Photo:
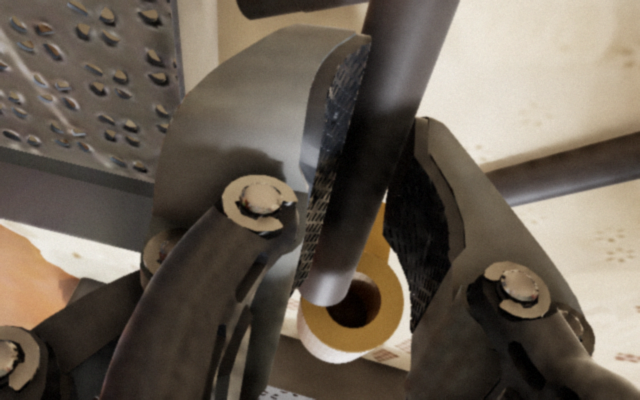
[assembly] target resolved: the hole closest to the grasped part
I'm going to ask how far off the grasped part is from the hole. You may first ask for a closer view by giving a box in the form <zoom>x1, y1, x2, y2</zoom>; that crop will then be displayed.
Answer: <zoom>200, 150, 420, 370</zoom>
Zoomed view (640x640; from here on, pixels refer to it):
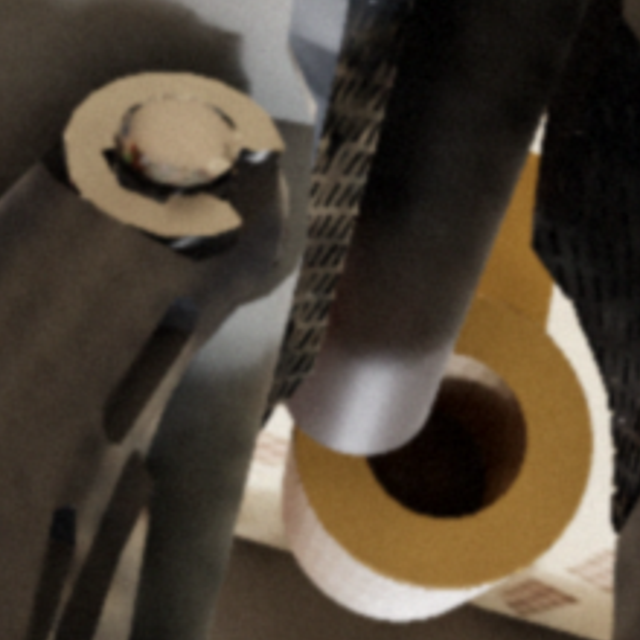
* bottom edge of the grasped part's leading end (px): (360, 458)
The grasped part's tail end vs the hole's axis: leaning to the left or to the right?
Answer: right
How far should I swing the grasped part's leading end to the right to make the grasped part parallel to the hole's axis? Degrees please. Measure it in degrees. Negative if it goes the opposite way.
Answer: 7
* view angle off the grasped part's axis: 34°
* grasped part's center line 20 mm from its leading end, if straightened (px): (371, 345)
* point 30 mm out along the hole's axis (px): (488, 375)
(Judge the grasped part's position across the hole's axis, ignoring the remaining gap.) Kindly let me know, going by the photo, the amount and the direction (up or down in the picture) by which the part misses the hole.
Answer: Up, 2.6 mm
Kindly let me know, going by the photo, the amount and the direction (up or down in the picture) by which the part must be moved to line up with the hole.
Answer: Down, 2.6 mm
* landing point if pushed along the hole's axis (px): (349, 406)
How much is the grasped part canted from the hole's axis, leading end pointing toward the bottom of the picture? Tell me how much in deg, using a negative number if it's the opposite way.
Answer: 22
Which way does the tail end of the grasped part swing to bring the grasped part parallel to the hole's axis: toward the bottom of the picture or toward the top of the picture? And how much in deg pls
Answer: 22° down
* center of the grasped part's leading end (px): (354, 390)
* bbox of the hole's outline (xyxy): [362, 353, 526, 518]
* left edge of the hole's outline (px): (362, 434)
